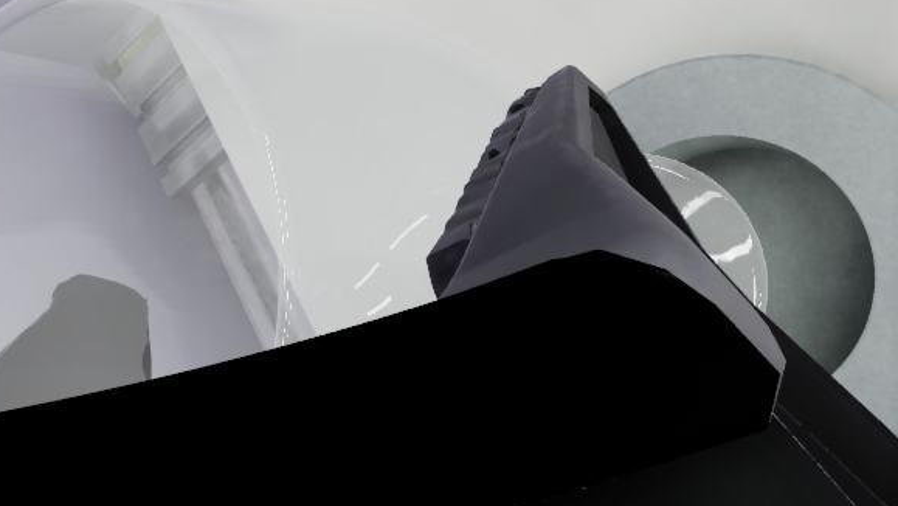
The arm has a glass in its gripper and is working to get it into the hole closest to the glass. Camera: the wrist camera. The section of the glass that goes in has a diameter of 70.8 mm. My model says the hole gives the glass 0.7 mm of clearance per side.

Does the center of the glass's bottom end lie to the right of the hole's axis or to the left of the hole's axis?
left

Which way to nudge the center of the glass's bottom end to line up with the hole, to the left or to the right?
right

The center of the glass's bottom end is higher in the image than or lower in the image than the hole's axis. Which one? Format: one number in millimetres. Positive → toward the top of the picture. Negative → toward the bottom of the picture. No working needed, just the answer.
-3

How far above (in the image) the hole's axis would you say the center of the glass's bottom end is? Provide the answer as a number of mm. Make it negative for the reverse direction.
-3

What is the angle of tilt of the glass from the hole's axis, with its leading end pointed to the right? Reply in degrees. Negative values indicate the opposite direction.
0

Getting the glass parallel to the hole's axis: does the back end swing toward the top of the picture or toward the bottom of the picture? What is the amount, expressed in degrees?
0 degrees

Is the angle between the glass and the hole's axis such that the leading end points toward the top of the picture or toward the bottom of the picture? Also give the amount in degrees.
0 degrees
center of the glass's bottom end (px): [626, 281]
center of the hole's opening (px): [712, 273]
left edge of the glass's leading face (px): [505, 280]
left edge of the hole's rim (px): [576, 272]
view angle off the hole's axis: 12 degrees
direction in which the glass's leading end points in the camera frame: [0.58, 0.04, 0.81]

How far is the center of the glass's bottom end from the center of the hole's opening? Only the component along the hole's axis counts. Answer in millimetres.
Unclear when looking along the axis: about 0 to 13 mm. A side view would help.
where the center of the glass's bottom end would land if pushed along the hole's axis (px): [626, 281]
